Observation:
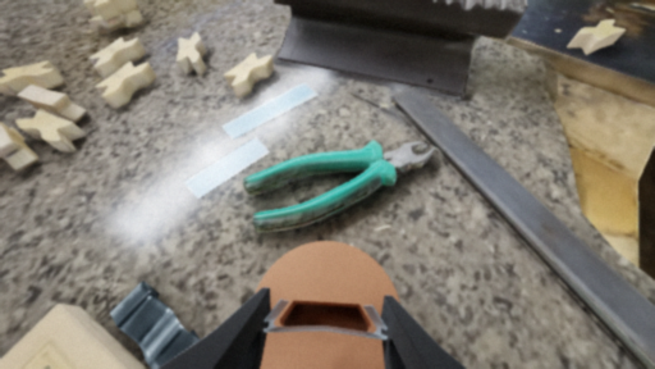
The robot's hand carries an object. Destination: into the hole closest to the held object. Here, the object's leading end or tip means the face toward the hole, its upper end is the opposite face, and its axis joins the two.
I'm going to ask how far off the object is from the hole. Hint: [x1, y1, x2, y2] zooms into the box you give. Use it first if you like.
[260, 189, 440, 369]
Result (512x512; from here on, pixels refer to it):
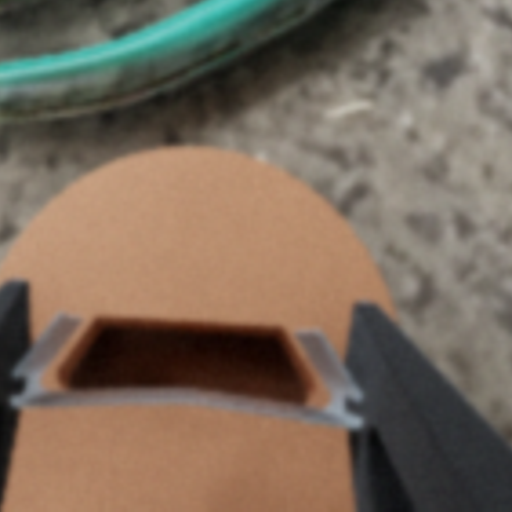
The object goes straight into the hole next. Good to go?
No. Tilt the object's upper end 5.5° up in the image, pivoting on its leading end. Move the object 2.6 mm up in the image. Then guide it straight in.
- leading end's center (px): [186, 363]
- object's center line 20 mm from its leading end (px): [187, 367]
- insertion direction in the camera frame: [0.01, 0.51, 0.86]
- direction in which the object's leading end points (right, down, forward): [-0.01, 0.43, 0.90]
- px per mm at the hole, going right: 5.3
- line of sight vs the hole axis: 4.6°
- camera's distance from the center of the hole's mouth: 15.7 cm
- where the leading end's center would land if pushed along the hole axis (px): [189, 374]
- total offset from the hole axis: 2.6 mm
